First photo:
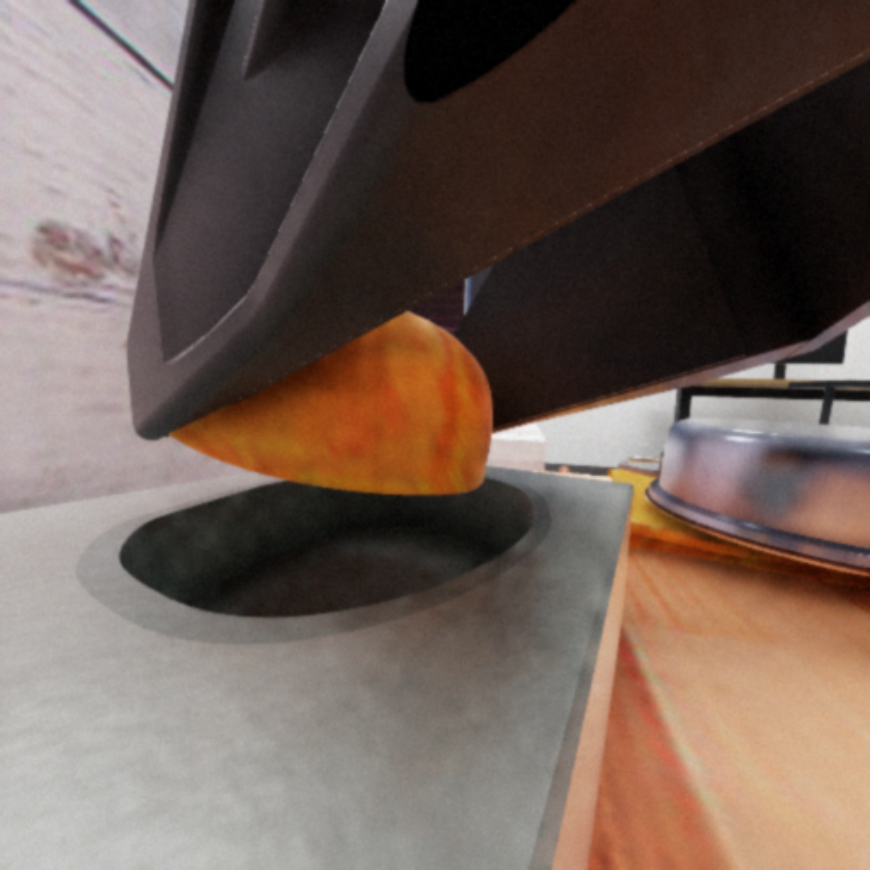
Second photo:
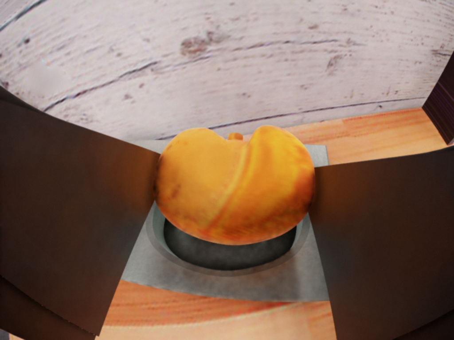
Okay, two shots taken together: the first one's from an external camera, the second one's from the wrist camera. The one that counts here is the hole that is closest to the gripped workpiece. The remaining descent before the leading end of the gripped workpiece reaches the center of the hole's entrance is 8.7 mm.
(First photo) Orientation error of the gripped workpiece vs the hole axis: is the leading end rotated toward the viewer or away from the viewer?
away
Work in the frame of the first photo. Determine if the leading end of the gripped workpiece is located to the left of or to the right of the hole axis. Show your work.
Leading end at (352, 446), hole at (374, 504)
Gap along the axis ≈ 8.7 mm
Pushed straight in, it lands at (351, 493)
Its miss has a component of 23.2 px to the left
Scale that way ≈ 5.74 px/mm
Offset = 23.2 / 5.74 = 4.0 mm
Answer: left
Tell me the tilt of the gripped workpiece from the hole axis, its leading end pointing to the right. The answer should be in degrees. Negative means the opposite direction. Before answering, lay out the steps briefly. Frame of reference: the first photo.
Leading end at (352, 446)
20 mm back along its center line: (383, 340)
If it were straight, that would be at (353, 335)
The difference has a component of 29.4 px to the right
At about 5.69 px/mm, that's 29.4 / 5.69 = 5.2 mm
Its tail end leans asin(5.2 / 20) = 15° that way, so its leading end points to the left
Answer: -15
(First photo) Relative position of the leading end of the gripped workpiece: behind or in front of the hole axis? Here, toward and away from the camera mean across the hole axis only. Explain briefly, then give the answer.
The first photo: leading end at (352, 446), hole at (374, 504)
The second photo: leading end at (234, 187), hole at (226, 212)
Let g be the gap along the axis, d the offset away from the first photo's camera, and s the offset to the right in the first photo
s ≈ -4.0 mm
In the first photo it looks 10.4 mm out along the axis: 0.96 g + 0.27 d + 0.01 s = 10.4
In the second photo it looks 5.9 mm across the axis (right is positive): 0.94 d + 0.33 s = 5.9
Solving: g = 8.7 mm, d = 7.7 mm
Answer: behind
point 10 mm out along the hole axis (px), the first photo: (375, 445)
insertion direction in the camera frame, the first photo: [-0.03, 0.99, 0.10]
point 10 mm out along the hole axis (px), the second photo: (224, 203)
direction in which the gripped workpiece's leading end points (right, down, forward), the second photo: [-0.02, 0.28, 0.96]
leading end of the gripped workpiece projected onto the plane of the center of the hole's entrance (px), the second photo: (235, 195)
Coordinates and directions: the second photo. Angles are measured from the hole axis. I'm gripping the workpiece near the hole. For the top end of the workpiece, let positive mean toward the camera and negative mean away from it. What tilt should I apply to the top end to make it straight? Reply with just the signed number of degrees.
-15
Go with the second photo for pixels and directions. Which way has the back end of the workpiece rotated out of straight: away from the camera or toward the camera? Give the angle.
Toward the camera, 15°
